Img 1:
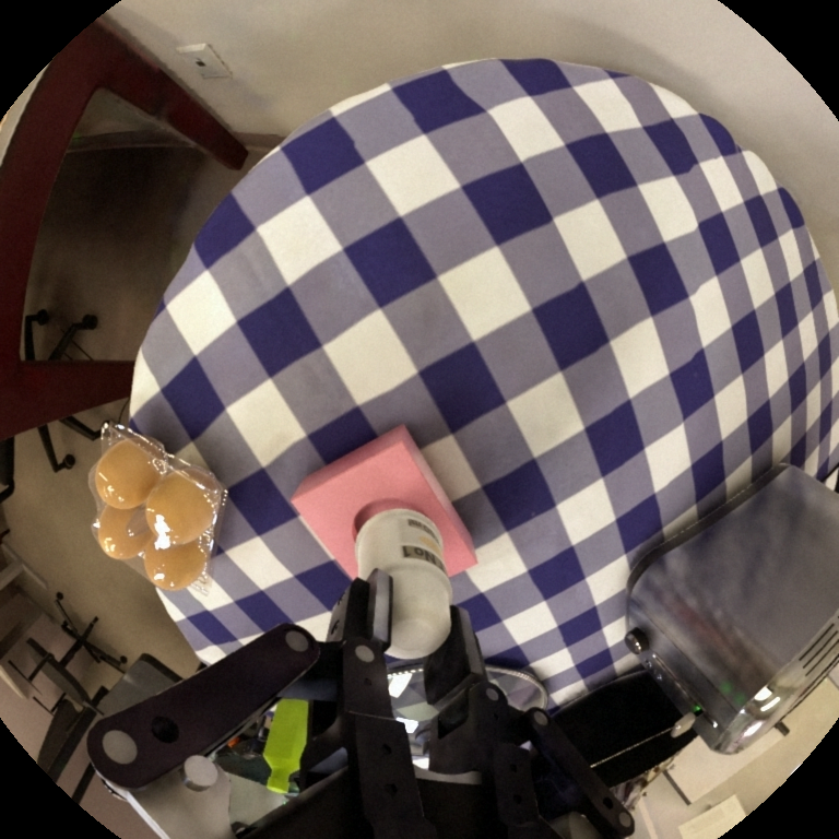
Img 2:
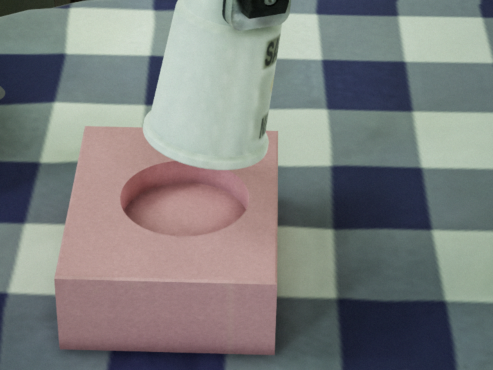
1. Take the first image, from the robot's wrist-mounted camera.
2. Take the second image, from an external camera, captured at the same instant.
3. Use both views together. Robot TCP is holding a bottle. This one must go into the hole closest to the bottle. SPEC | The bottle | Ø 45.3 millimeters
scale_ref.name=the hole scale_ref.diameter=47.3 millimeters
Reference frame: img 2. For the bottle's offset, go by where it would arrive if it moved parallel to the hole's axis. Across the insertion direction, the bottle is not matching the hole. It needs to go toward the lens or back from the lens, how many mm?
Toward the lens, 2.3 mm.
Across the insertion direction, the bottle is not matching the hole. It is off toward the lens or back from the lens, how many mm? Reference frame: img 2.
Back from the lens, 2.3 mm.
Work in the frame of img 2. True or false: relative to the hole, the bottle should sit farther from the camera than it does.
False
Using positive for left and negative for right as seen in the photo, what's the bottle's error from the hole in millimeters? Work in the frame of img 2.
-7.4 mm
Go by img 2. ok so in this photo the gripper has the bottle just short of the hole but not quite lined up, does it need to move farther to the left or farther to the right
farther to the left
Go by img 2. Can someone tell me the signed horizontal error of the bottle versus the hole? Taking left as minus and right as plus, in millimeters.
+7.4 mm
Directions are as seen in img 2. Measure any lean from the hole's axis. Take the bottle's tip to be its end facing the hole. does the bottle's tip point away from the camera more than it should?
no
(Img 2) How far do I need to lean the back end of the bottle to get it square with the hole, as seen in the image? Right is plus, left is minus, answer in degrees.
-10°
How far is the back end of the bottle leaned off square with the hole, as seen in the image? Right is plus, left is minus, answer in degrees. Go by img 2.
10°
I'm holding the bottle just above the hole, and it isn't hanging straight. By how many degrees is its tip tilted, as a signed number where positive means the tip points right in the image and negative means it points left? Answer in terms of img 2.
-10°
